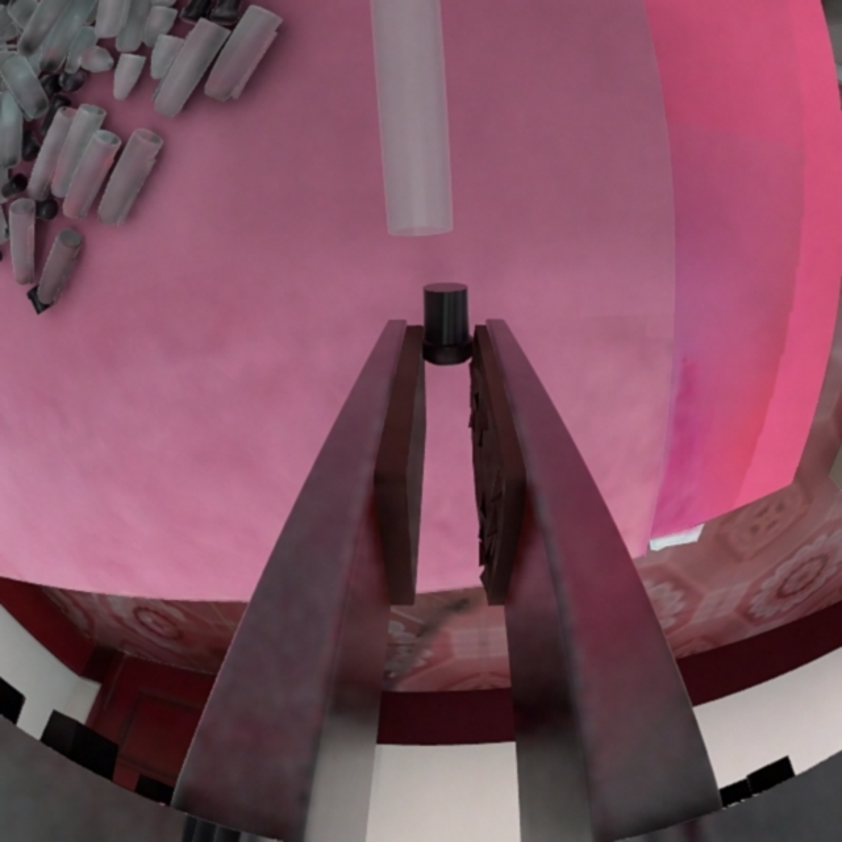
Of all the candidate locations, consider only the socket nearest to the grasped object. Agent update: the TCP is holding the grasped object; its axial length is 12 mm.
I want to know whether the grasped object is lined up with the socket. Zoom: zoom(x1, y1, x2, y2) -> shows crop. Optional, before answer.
zoom(360, 200, 560, 400)
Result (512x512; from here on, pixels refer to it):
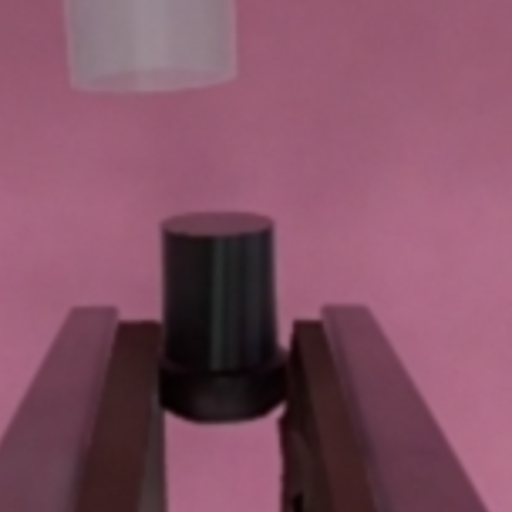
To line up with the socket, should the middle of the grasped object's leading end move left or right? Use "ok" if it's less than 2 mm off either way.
Left
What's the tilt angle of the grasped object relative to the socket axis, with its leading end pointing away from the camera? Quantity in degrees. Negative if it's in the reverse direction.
4.2
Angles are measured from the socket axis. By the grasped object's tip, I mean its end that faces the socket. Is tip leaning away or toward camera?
away
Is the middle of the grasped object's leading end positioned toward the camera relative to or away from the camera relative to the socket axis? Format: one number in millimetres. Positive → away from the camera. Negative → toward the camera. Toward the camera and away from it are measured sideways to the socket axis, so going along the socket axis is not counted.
0
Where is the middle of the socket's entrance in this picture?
x=153, y=78
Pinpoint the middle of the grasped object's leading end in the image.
x=216, y=222
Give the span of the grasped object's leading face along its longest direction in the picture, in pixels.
117
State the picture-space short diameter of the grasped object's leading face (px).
24
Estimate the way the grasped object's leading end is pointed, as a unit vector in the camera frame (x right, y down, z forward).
[-0.05, -0.87, -0.50]
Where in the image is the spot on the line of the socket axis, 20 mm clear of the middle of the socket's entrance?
x=172, y=387
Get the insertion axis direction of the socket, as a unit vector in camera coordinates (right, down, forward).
[-0.06, -0.83, -0.56]
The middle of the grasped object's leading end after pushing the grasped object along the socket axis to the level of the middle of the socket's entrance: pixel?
x=210, y=75
